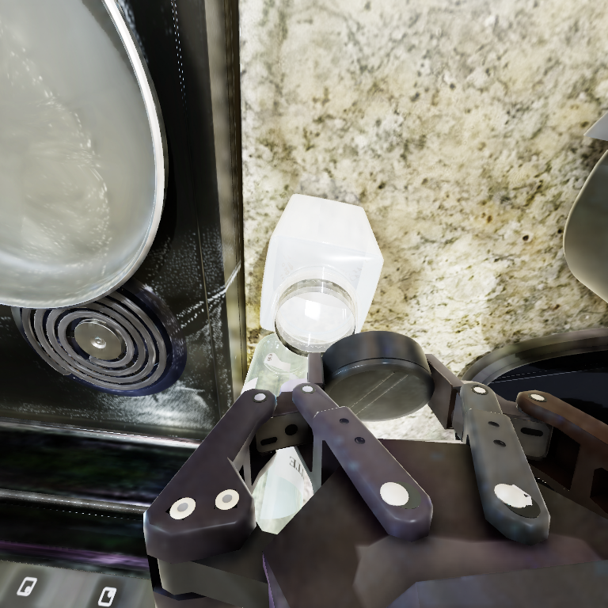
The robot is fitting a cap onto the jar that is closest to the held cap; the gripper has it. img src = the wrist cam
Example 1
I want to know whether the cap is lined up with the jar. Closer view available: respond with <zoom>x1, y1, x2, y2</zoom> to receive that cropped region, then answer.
<zoom>200, 180, 530, 510</zoom>
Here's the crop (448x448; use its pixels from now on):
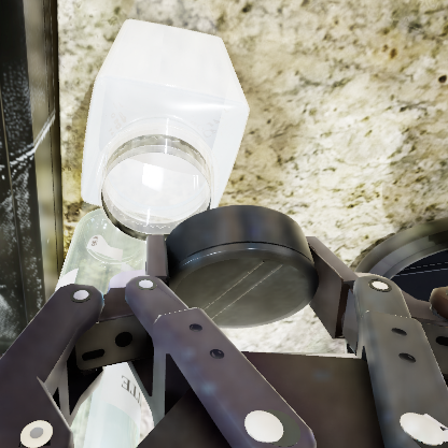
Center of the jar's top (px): [155, 200]
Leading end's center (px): [232, 250]
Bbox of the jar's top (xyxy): [97, 149, 214, 244]
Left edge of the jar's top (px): [98, 203]
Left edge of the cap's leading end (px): [162, 254]
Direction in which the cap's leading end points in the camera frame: [0.02, -0.69, 0.73]
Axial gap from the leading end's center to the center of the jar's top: 17 mm
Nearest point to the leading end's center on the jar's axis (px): [153, 225]
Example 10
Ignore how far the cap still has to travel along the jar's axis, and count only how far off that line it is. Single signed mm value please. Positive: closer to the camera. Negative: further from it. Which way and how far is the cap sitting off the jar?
-14
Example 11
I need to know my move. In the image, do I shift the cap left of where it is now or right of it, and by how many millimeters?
Left of it, 30 mm
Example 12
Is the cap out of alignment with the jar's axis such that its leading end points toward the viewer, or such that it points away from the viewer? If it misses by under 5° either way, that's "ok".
Toward
